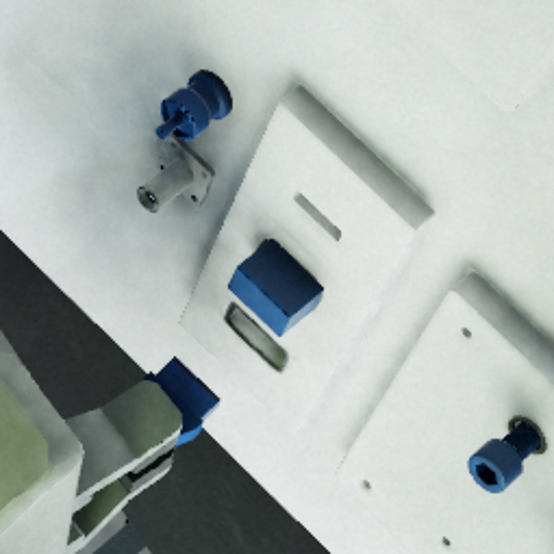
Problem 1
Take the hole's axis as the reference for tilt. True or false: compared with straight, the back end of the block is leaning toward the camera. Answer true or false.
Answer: false
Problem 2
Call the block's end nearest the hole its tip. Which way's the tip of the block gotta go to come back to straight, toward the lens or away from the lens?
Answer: Away
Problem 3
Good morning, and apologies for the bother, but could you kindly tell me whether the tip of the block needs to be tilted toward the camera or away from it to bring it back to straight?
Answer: Away
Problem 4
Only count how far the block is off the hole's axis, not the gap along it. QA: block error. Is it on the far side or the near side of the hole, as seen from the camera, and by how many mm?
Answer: Far side, 2 mm
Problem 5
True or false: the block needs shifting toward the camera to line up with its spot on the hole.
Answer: True
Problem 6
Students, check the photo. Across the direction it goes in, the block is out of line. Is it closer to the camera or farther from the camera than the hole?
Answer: Farther
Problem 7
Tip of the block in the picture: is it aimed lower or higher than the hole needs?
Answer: higher
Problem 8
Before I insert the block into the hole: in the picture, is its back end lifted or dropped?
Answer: Dropped
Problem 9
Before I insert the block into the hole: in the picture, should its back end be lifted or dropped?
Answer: Lifted
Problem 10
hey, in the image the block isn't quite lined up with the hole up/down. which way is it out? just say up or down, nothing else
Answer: up
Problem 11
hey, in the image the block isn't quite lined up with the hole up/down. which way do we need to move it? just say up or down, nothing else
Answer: down
